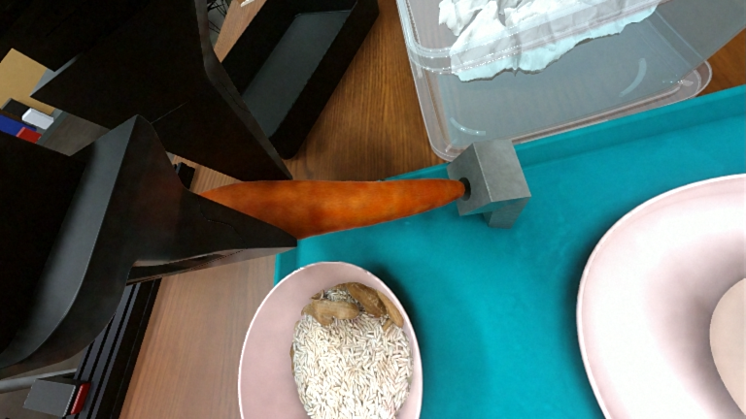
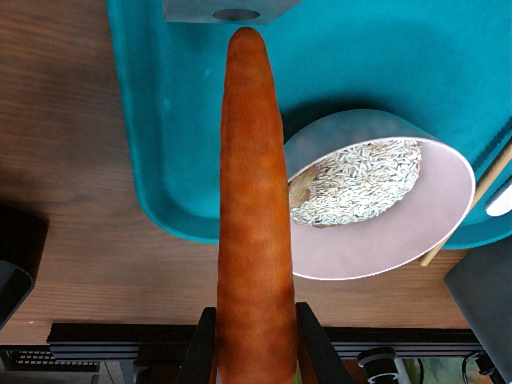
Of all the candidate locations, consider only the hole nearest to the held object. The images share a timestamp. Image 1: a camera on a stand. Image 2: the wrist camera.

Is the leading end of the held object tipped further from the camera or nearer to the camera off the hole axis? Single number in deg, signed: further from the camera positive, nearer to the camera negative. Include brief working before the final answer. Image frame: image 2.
Leading end at (246, 25)
50 mm back along its center line: (251, 199)
If it were straight, that would be at (252, 199)
The difference has a component of 0.2 px nearer to the camera
At about 0.93 px/mm, that's 0.2 / 0.93 = 0.2 mm
Its back end leans asin(0.2 / 50) = 0° that way
Answer: 0
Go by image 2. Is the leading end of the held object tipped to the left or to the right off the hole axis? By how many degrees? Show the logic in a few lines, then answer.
Leading end at (246, 25)
50 mm back along its center line: (251, 199)
If it were straight, that would be at (252, 199)
The difference has a component of 0.7 px to the left
At about 3.16 px/mm, that's 0.7 / 3.16 = 0.2 mm
Its back end leans asin(0.2 / 50) = 0° that way
Answer: 0°
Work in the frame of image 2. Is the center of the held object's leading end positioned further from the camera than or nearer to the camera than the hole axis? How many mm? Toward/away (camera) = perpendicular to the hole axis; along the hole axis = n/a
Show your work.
Image 2: leading end at (246, 25), hole at (236, 14)
Image 1: leading end at (463, 188), hole at (463, 189)
Let g be the gap along the axis, d the offset away from image 2's camera, and s the offset to the right in image 2
s ≈ 2.7 mm
In image 2 it looks 2.6 mm out along the axis: 0.97 g + 0.23 d = 2.6
In image 1 it looks -0.2 mm across the axis (down is positive): 0.52 d + 0.85 s = -0.2
Solving: g = 3.8 mm, d = -4.8 mm
Answer: nearer, 4.8 mm
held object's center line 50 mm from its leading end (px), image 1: (375, 199)
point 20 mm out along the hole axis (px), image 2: (239, 88)
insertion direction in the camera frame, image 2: [-0.03, -0.96, -0.27]
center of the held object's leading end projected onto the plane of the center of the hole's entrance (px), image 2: (245, 10)
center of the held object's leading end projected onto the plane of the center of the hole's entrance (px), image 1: (470, 188)
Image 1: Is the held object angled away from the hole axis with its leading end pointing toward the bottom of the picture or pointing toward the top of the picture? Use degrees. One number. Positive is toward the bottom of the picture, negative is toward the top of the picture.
0
